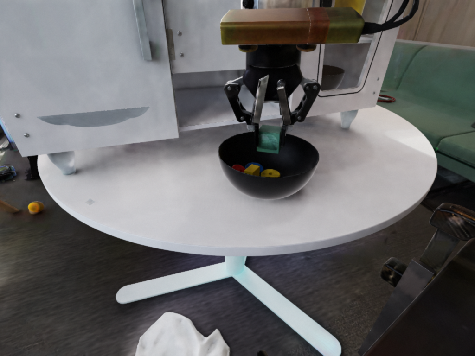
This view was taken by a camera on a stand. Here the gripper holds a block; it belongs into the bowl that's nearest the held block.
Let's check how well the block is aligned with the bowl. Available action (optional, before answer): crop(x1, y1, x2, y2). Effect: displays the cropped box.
crop(190, 50, 370, 230)
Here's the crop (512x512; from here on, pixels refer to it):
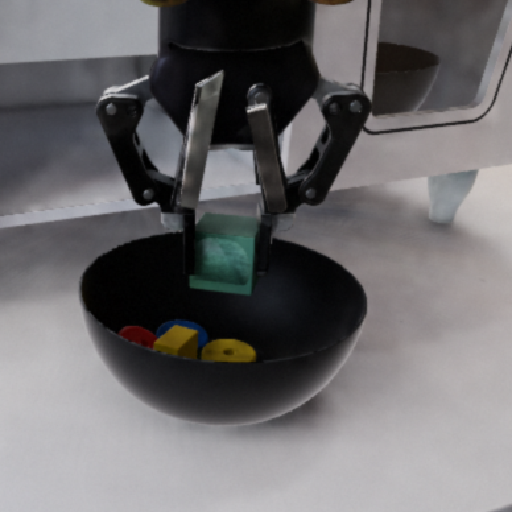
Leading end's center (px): (225, 281)
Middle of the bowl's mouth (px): (220, 285)
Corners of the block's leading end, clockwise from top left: (202, 266), (261, 273), (251, 296), (189, 288)
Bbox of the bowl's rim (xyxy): [81, 231, 364, 361]
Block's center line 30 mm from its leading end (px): (228, 233)
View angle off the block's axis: 64°
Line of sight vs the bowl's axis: 63°
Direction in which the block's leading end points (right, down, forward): [0.03, 0.84, 0.54]
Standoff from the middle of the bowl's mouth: 3.8 mm
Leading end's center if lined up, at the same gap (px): (221, 280)
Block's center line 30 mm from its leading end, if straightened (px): (230, 234)
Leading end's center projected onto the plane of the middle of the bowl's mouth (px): (225, 286)
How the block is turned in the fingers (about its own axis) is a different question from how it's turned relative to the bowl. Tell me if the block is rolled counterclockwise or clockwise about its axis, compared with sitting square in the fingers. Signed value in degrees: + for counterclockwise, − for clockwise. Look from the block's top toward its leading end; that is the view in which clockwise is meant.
-14
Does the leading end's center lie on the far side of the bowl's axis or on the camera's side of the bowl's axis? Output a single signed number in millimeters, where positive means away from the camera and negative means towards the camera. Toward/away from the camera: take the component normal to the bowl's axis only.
-0.6
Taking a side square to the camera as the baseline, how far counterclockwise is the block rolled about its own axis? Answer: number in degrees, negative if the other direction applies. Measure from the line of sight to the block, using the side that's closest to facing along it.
-12
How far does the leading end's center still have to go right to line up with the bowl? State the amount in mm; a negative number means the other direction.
-2.8
